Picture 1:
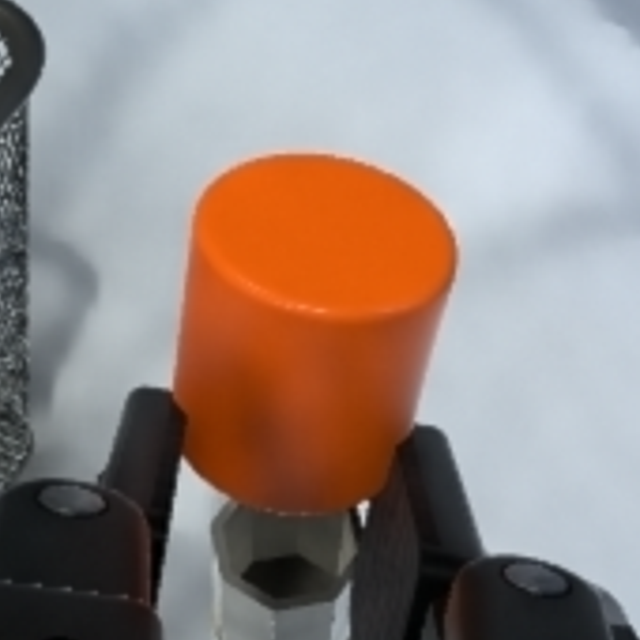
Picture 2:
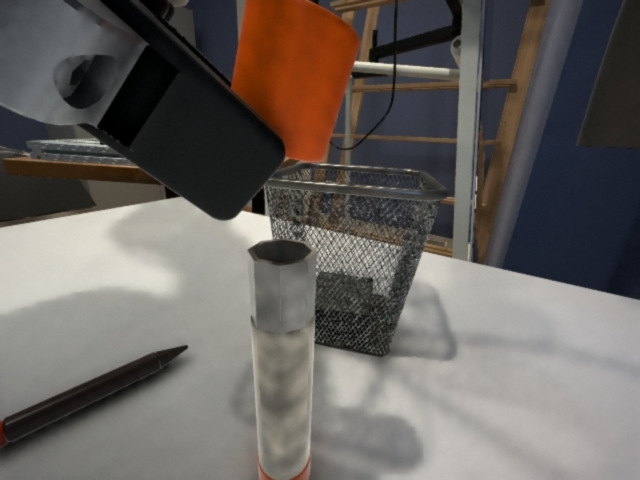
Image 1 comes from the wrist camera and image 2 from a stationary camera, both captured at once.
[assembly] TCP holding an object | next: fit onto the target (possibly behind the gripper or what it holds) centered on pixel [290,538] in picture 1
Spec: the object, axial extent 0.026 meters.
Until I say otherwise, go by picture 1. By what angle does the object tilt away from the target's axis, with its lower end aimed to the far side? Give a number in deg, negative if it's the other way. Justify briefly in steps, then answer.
If it were straight, the object would be seen about 31° from end-on
It's seen about 46° from end-on
Its tail end leans 46 - 31 = 15° to the far side, so its lower end points to the near side
Final answer: -15

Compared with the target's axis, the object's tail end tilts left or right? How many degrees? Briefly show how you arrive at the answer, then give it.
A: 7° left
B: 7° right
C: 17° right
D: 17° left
Lower end at (287, 430)
20 mm back along its center line: (317, 280)
If it were straight, that would be at (290, 317)
The difference has a component of 26.5 px right
At about 10.89 px/mm, that's 26.5 / 10.89 = 2.4 mm
Its tail end leans asin(2.4 / 20) = 7° that way, so its lower end points left
Final answer: B

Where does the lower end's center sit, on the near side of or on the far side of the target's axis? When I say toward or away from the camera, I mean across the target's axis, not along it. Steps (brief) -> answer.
Picture 1: lower end at (287, 430), target at (290, 538)
Picture 2: lower end at (275, 146), target at (282, 250)
Let g be the gap along the axis, d the offset away from picture 1's camera, and s the offset to the right in picture 1
s ≈ -0.6 mm
In picture 1 it looks 11.0 mm out along the axis: 0.45 g + 0.89 d = 11.0
In picture 2 it looks 25.4 mm out along the axis: 0.92 g + 0.04 d - 0.39 s = 25.4
Solving: g = 27.4 mm, d = -1.5 mm
Final answer: near side

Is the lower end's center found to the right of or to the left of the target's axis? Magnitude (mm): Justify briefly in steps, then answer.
Lower end at (287, 430), target at (290, 538)
Gap along the axis ≈ 27.4 mm
Pushed straight on, it lands at (284, 550)
Its miss has a component of 5.4 px left
Scale that way ≈ 8.44 px/mm
Offset = 5.4 / 8.44 = 0.6 mm
Final answer: 0.6 mm left
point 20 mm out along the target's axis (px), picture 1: (293, 453)
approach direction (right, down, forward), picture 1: [0.08, 0.46, 0.88]
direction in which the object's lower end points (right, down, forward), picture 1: [-0.06, 0.66, 0.75]
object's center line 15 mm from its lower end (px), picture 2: (292, 79)
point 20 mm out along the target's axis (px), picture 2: (282, 177)
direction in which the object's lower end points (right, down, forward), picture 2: [-0.31, 0.87, 0.39]
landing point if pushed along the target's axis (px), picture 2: (276, 249)
